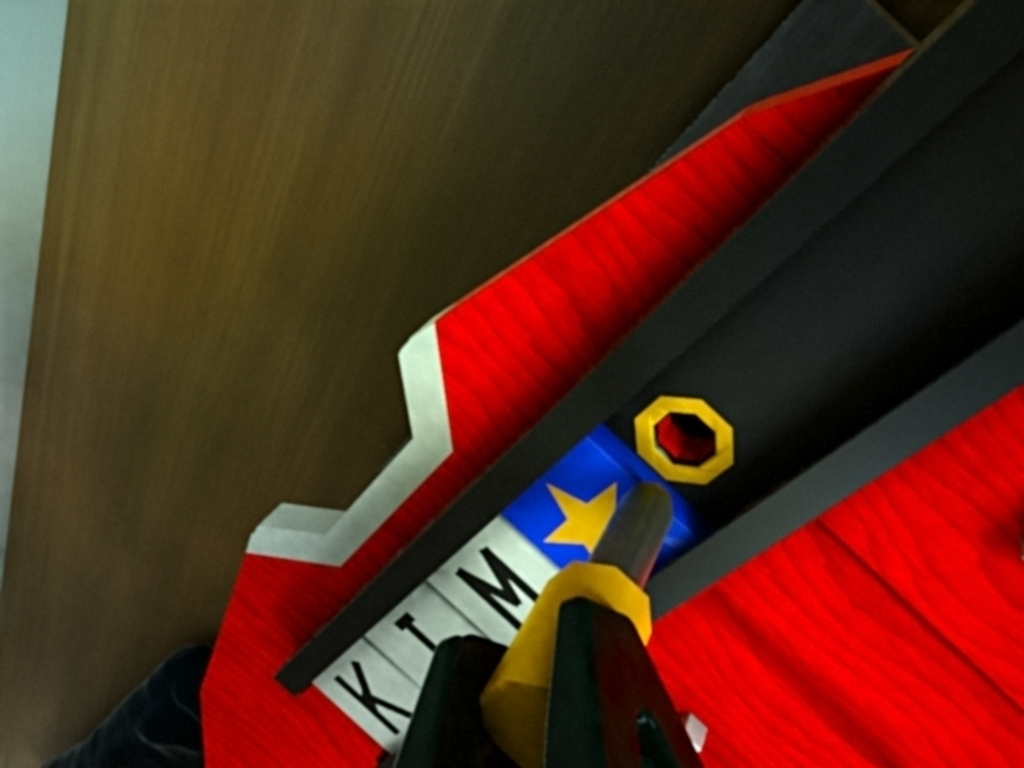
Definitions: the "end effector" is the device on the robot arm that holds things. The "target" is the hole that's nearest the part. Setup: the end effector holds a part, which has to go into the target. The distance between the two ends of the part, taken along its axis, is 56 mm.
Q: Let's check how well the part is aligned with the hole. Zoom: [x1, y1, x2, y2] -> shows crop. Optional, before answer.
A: [560, 360, 870, 670]
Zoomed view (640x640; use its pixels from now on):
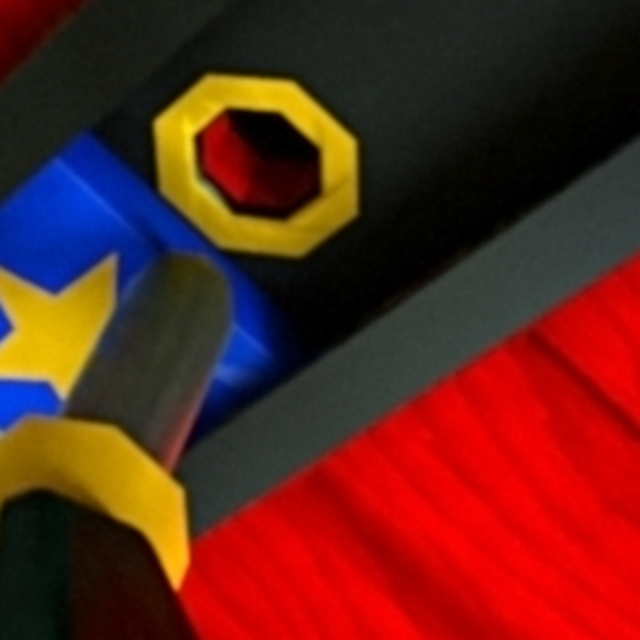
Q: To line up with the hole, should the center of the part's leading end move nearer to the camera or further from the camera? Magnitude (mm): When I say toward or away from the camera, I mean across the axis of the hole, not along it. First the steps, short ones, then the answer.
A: Leading end at [190, 285], hole at [255, 167]
Gap along the axis ≈ 11.0 mm
Pushed straight in, it lands at [224, 218]
Its miss has a component of 59.0 px further from the camera
Scale that way ≈ 9.03 px/mm
Offset = 59.0 / 9.03 = 6.5 mm
Answer: 6.5 mm nearer
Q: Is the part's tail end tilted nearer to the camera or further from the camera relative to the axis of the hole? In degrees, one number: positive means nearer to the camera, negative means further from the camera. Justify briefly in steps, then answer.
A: If it were straight, the part would be seen about 39° from end-on
It's seen about 37° from end-on
Its tail end leans 39 - 37 = 2° nearer to the camera, so its leading end points further from the camera
Answer: 2
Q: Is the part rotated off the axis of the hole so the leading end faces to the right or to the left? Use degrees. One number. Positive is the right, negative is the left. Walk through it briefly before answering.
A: Leading end at [190, 285]
20 mm back along its center line: [121, 424]
If it were straight, that would be at [118, 428]
The difference has a component of 1.0 px to the right
At about 13.01 px/mm, that's 1.0 / 13.01 = 0.1 mm
Its tail end leans asin(0.1 / 20) = 0° that way
Answer: 0
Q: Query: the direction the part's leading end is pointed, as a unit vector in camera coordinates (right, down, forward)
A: [0.39, -0.44, 0.81]
